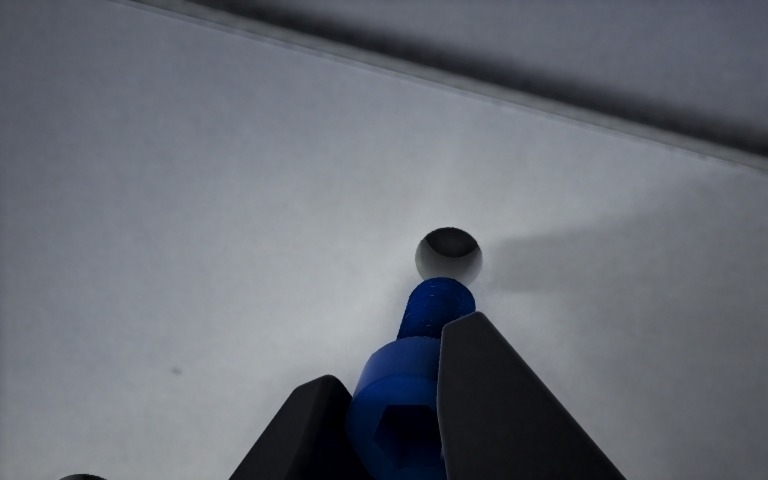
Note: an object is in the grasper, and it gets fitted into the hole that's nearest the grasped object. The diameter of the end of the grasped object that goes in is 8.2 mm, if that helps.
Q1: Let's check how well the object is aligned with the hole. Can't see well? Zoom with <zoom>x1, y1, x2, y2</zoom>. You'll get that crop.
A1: <zoom>320, 140, 590, 410</zoom>
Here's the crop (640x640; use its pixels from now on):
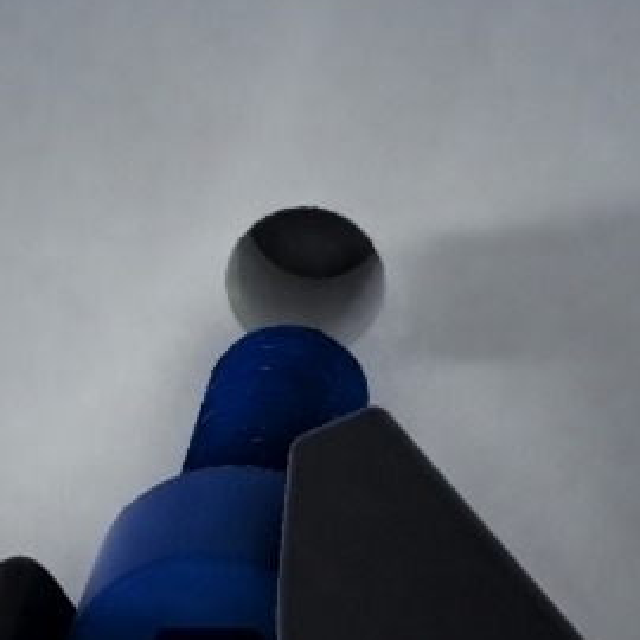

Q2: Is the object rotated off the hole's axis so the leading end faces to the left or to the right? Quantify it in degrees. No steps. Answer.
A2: Right, 2°

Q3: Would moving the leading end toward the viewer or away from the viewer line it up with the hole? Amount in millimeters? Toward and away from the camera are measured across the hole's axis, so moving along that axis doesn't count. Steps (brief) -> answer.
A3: Leading end at [289, 393], hole at [305, 283]
Gap along the axis ≈ 12.6 mm
Pushed straight in, it lands at [302, 310]
Its miss has a component of 27.1 px away from the viewer
Scale that way ≈ 16.34 px/mm
Offset = 27.1 / 16.34 = 1.7 mm
So: Toward, 1.7 mm

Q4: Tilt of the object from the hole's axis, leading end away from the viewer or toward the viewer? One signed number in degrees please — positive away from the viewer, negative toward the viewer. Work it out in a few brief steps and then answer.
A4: Leading end at [289, 393]
20 mm back along its center line: [244, 593]
If it were straight, that would be at [261, 570]
The difference has a component of 26.3 px away from the viewer
At about 21.03 px/mm, that's 26.3 / 21.03 = 1.3 mm
Its rear end leans asin(1.3 / 20) = 4° that way, so its leading end points toward the viewer
So: -4
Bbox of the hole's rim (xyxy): [227, 208, 383, 355]
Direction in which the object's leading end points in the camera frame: [0.16, -0.36, 0.92]
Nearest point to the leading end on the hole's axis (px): [292, 363]
